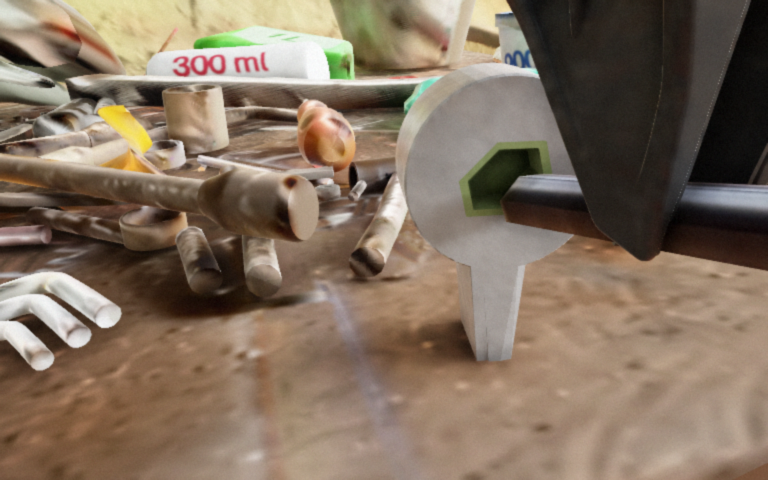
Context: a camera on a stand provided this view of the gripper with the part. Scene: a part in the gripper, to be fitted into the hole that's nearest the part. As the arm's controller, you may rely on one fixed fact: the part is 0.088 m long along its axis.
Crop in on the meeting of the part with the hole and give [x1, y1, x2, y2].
[410, 80, 610, 280]
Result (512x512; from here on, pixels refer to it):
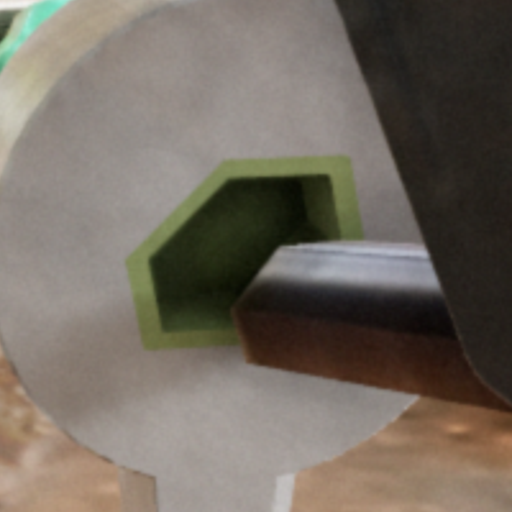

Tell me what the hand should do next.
Tilt the part's rear end 16.8 deg to the left and 14.4 deg toward the bottom of the picture, pivoting on its leading end. Shift the part 3 mm to the left and 4 mm toward the top of the picture. Then slide it straight in.
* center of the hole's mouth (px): (246, 254)
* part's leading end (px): (288, 300)
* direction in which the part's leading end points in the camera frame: [-0.36, -0.13, 0.92]
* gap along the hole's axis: 2 mm
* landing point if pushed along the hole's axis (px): (279, 291)
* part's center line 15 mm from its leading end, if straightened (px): (345, 361)
